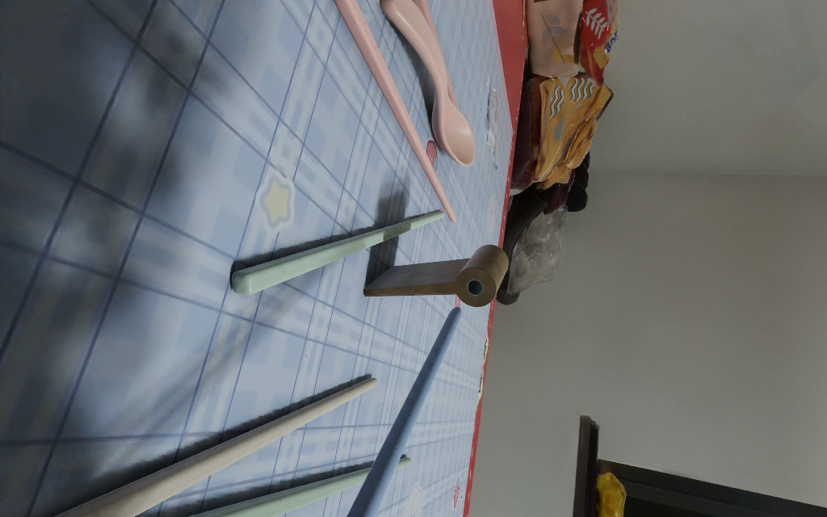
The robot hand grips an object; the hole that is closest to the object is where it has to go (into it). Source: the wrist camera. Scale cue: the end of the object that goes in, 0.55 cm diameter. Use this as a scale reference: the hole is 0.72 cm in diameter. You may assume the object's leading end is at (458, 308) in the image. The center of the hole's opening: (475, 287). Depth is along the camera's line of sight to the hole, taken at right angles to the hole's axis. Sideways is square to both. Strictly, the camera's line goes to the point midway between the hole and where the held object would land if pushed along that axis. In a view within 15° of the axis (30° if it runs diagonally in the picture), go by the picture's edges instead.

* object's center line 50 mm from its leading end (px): (419, 392)
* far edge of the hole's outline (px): (471, 293)
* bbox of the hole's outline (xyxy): [467, 280, 482, 295]
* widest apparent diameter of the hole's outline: 16 px
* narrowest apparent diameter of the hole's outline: 14 px
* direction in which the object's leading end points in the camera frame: [0.34, -0.47, 0.81]
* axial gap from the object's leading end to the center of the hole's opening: 2.29 cm
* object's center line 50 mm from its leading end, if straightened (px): (420, 369)
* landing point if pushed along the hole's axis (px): (470, 288)
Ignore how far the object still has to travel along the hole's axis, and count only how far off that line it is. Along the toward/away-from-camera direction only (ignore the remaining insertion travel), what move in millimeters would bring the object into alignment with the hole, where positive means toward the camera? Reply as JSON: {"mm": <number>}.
{"mm": 1.7}
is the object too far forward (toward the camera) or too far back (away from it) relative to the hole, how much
too far back, 1.7 mm
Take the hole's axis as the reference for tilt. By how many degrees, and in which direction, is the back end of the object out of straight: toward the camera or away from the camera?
10.3°, away from the camera
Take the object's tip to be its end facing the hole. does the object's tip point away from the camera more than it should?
no
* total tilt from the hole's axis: 11.0°
